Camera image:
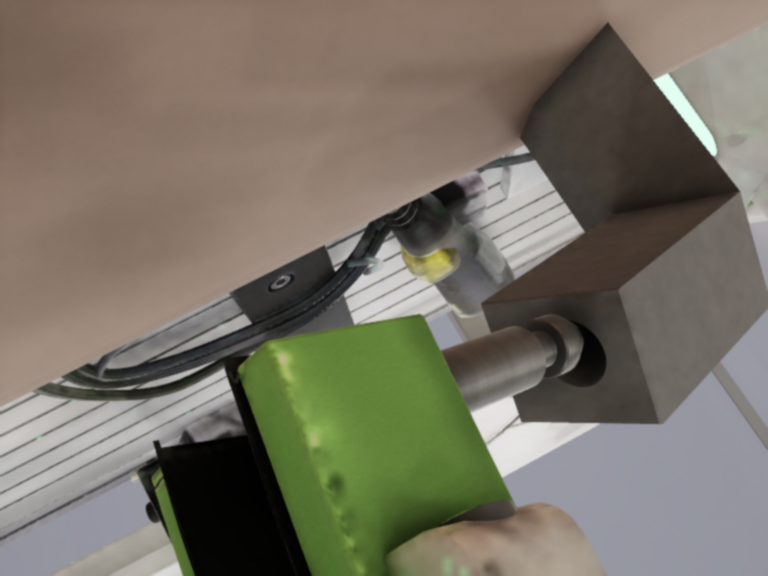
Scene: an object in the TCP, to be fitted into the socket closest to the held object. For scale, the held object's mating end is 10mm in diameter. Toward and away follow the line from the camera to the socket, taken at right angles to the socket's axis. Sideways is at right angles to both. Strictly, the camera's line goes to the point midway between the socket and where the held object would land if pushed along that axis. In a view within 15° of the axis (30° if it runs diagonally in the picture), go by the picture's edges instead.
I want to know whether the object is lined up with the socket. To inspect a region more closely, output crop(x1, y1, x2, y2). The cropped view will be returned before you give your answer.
crop(480, 250, 730, 500)
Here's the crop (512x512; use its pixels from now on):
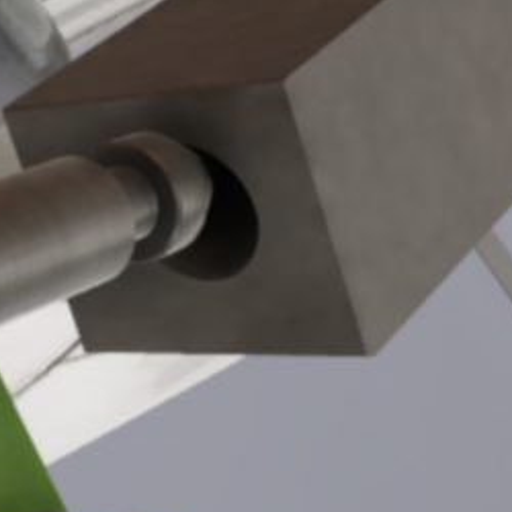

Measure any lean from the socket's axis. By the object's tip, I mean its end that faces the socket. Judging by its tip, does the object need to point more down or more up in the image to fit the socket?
up

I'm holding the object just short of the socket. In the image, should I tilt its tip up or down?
Up

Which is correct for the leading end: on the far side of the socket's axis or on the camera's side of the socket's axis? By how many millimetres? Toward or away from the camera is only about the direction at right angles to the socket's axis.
Camera's side, 3 mm

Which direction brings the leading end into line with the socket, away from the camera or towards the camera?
Away

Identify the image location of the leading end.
(180, 182)

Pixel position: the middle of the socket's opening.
(189, 212)

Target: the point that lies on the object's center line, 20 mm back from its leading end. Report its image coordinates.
(31, 239)

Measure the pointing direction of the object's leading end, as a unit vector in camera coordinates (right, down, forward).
[0.70, -0.17, 0.70]

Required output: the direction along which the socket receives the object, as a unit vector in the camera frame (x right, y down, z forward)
[0.65, -0.37, 0.67]

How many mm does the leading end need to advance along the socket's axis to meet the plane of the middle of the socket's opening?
2 mm

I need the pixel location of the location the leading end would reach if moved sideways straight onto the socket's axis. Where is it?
(178, 221)

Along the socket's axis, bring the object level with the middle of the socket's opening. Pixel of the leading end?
(191, 173)
